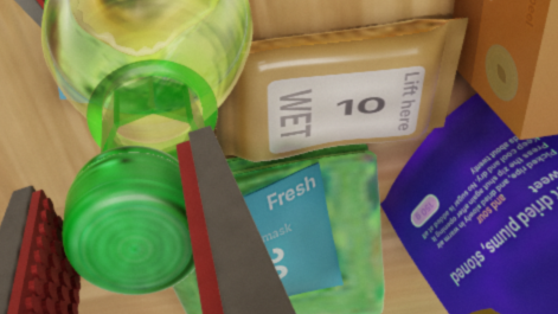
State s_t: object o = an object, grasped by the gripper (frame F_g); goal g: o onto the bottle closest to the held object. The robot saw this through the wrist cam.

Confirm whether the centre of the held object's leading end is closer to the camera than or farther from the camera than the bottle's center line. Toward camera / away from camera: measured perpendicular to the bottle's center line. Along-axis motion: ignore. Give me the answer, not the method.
Farther

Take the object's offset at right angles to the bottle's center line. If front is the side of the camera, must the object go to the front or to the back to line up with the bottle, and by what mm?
To the front, 7 mm.

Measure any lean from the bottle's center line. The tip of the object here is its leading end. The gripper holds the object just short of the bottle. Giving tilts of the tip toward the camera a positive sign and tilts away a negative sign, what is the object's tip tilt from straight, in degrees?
-5°

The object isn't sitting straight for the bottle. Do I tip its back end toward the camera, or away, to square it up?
Away

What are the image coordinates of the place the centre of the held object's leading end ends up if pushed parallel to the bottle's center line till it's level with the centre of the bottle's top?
[131, 175]

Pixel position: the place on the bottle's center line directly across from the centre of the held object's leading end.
[156, 173]

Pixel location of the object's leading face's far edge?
[135, 244]

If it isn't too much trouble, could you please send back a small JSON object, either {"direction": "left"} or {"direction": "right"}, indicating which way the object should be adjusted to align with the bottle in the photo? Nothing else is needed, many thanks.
{"direction": "right"}

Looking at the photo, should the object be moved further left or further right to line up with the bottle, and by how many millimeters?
Further right, 6 mm

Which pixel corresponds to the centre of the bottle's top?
[154, 152]

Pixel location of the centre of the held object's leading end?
[132, 197]
